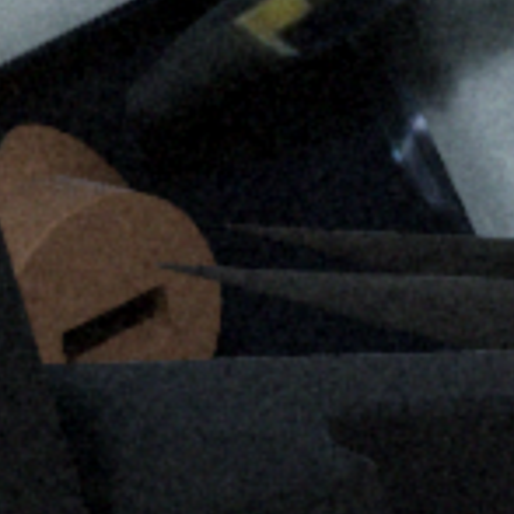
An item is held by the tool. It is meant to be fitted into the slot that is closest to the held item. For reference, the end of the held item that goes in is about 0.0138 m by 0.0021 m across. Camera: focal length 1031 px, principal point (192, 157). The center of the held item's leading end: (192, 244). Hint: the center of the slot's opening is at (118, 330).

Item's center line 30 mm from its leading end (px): (392, 275)
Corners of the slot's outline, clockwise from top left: (59, 335), (164, 282), (173, 325), (70, 381)
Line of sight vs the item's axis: 48°
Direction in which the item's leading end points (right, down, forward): [-0.74, -0.06, 0.67]
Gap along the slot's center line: 16 mm
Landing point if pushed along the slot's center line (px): (118, 223)
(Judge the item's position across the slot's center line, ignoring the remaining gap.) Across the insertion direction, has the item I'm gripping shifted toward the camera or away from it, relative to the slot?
It has shifted toward the camera.
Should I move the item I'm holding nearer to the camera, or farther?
I should move it farther.
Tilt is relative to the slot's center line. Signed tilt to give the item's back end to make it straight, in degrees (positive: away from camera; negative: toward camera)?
-6°
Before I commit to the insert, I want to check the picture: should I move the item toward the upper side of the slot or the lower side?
Move it toward the lower side in the picture.
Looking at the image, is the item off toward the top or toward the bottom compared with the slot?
It's off toward the top of the image.
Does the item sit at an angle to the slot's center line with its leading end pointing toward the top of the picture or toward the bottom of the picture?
Down
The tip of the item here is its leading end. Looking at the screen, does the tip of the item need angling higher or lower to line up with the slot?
Higher
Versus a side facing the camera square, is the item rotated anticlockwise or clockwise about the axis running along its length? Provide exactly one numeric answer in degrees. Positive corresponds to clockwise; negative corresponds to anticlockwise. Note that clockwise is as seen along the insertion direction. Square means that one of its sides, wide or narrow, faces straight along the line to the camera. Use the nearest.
-28
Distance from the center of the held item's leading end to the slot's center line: 16 mm
